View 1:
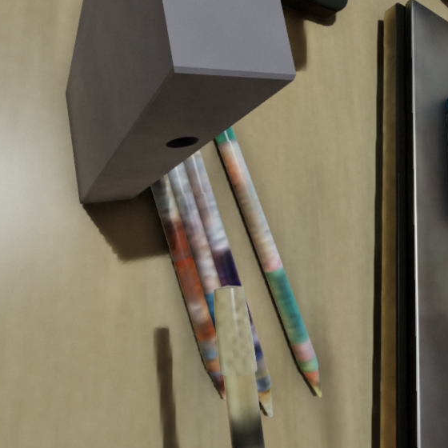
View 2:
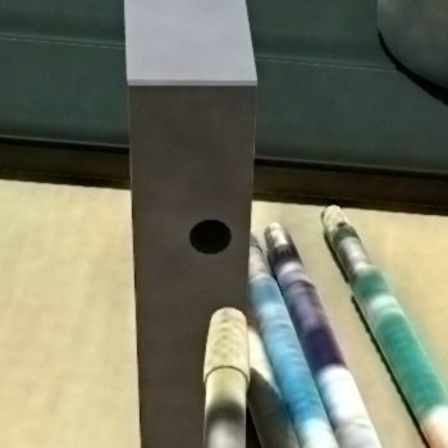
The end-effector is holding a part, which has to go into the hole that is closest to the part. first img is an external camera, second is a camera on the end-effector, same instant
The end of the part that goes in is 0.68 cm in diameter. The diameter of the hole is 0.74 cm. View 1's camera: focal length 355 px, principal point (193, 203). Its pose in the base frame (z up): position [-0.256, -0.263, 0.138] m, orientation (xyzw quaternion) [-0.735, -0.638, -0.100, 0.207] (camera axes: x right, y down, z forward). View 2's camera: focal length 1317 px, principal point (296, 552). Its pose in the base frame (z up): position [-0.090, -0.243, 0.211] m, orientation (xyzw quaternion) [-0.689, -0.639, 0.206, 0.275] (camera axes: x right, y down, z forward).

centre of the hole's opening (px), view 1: (182, 142)
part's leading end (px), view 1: (227, 285)
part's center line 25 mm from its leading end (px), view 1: (246, 429)
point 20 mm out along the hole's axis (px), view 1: (197, 232)
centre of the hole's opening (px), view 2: (210, 237)
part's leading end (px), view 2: (228, 320)
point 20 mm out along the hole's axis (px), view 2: (217, 311)
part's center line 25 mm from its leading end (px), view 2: (224, 427)
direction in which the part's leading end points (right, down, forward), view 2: [-0.01, -0.73, 0.69]
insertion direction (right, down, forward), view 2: [-0.10, -0.77, 0.63]
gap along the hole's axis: 31.0 mm
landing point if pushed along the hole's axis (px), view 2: (216, 200)
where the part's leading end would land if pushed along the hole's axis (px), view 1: (200, 130)

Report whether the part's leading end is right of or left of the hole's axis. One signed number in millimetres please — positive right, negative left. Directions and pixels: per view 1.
+4.2

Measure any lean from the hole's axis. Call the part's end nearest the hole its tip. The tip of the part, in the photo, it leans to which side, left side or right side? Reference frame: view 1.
right

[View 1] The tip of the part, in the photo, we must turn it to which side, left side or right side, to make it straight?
left

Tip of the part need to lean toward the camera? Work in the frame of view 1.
Yes

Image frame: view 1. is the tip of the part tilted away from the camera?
yes

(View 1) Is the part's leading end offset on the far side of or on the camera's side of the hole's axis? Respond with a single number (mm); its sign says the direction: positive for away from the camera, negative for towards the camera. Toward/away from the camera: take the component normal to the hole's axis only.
-6.2

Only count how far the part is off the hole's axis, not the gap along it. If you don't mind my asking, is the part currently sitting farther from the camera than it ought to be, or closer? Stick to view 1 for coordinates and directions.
closer

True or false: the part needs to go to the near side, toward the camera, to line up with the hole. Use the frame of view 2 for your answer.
False

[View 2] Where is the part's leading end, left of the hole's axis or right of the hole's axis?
right
